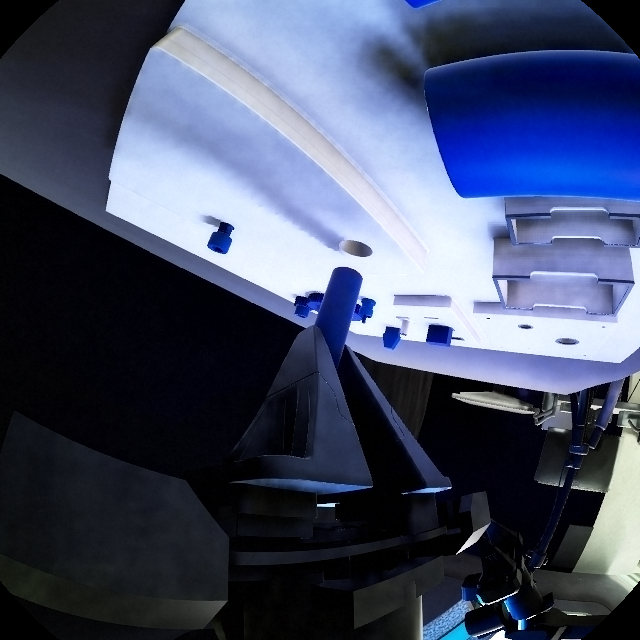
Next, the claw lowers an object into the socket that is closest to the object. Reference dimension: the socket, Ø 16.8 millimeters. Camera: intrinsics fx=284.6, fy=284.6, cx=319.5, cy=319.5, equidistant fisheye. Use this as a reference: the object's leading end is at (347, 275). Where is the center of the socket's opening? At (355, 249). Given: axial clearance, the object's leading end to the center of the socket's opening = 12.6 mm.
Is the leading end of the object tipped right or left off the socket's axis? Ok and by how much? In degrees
2° right

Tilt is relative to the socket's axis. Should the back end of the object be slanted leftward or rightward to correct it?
It should be slanted rightward.

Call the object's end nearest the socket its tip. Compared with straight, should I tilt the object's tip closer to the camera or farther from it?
Closer to the camera.

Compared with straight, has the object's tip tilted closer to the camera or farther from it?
Farther from the camera.

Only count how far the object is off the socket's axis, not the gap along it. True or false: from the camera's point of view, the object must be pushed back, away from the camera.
False

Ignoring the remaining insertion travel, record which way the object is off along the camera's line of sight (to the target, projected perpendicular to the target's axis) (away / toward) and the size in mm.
Away, 5.6 mm

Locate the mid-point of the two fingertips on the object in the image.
(327, 339)

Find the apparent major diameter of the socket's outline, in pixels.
34

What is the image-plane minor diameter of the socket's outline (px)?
15

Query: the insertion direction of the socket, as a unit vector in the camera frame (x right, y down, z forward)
[0.27, -0.95, 0.18]

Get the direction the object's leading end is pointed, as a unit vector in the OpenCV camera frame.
[0.29, -0.89, 0.36]

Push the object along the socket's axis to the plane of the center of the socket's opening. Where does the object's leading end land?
(353, 253)

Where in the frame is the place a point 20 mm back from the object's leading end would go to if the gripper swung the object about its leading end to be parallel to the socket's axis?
(337, 313)
